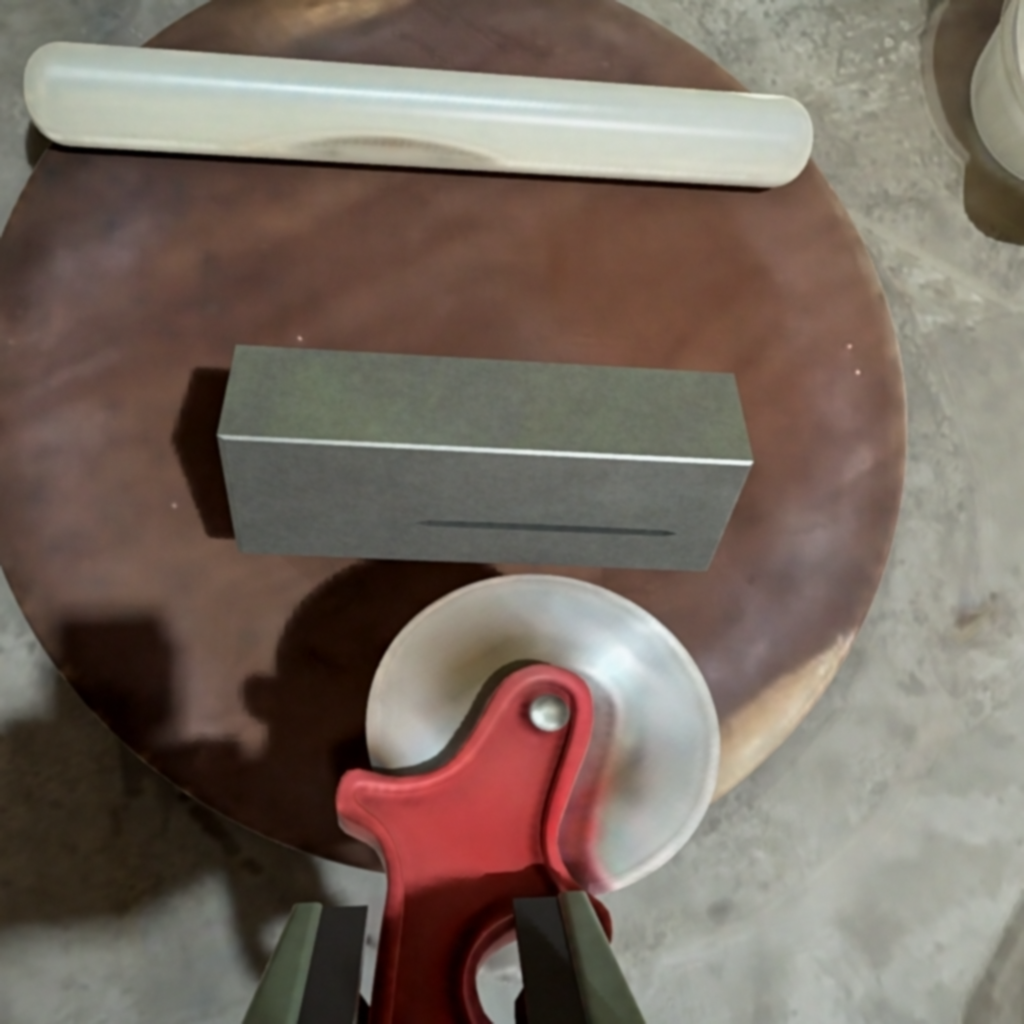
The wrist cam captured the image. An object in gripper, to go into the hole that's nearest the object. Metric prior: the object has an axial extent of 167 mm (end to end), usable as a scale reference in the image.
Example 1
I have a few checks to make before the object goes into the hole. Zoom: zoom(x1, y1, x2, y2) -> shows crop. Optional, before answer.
zoom(180, 370, 760, 950)
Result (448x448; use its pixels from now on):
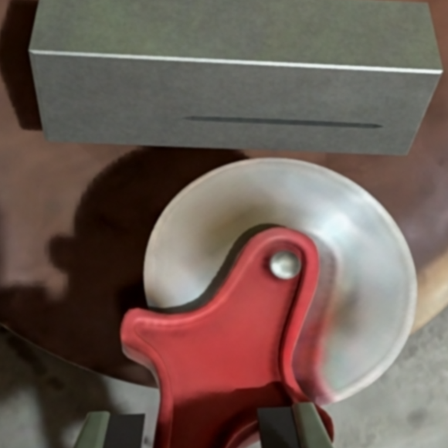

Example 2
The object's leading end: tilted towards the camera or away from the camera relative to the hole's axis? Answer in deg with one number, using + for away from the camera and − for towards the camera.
0

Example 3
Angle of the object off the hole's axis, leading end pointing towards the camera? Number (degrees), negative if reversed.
0

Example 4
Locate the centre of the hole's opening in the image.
x=283, y=122

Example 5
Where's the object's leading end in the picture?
x=276, y=158

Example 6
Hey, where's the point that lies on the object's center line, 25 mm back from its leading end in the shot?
x=280, y=234

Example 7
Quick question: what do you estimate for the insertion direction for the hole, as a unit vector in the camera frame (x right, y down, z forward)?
[-0.02, -0.78, 0.62]

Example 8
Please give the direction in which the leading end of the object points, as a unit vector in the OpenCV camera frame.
[-0.03, -0.78, 0.63]

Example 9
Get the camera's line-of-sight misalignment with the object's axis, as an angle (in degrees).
55

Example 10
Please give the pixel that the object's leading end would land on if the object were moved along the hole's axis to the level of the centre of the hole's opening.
x=274, y=121

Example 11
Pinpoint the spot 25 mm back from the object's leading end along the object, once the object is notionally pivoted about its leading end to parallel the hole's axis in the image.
x=280, y=235

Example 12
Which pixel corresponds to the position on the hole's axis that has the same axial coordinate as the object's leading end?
x=285, y=158

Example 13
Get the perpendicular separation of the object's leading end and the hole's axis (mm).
2.7
